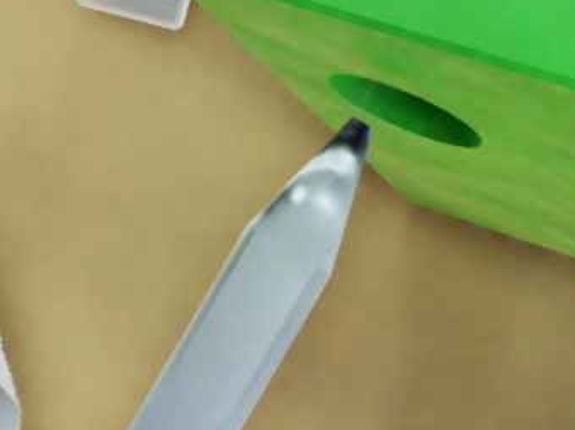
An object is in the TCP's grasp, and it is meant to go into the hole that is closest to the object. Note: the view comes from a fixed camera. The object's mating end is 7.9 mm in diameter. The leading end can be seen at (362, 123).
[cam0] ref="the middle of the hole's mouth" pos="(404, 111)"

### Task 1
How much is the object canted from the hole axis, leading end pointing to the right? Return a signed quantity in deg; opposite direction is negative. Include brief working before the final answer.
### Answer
Leading end at (362, 123)
20 mm back along its center line: (239, 338)
If it were straight, that would be at (265, 350)
The difference has a component of 29.2 px to the left
At about 12.58 px/mm, that's 29.2 / 12.58 = 2.3 mm
Its tail end leans asin(2.3 / 20) = 7° that way, so its leading end points to the right
Final answer: 7

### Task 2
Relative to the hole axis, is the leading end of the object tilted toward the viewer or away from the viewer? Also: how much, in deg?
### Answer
5° toward

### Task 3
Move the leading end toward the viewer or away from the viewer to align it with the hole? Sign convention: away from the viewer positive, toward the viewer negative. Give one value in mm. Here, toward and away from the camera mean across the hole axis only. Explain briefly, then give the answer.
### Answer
Leading end at (362, 123), hole at (404, 111)
Gap along the axis ≈ 2.8 mm
Pushed straight in, it lands at (375, 92)
Its miss has a component of 6.1 px toward the viewer
Scale that way ≈ 2.64 px/mm
Offset = 6.1 / 2.64 = 2.3 mm
Final answer: 2.3
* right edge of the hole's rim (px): (481, 144)
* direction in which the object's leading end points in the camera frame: [0.49, -0.87, 0.03]
